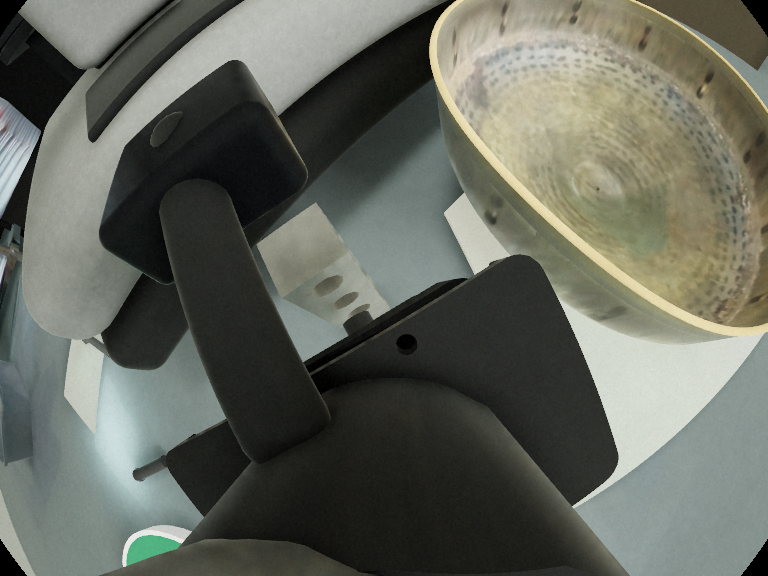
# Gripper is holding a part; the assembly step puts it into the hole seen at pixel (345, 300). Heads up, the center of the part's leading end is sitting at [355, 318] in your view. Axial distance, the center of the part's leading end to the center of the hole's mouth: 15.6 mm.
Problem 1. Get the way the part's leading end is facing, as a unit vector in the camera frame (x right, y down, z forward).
[-0.51, -0.82, 0.28]
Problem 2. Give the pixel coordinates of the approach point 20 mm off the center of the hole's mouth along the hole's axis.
[363, 329]
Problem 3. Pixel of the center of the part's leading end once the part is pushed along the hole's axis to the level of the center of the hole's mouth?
[341, 295]
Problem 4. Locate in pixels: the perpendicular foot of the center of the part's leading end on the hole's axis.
[359, 323]
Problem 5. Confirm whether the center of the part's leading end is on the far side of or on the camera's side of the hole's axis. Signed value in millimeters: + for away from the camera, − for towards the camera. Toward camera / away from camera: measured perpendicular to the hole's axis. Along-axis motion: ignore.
-11.1
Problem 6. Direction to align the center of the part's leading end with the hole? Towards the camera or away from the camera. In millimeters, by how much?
Away, 11.1 mm
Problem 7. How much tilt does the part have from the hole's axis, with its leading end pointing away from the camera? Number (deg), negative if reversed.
-2.6
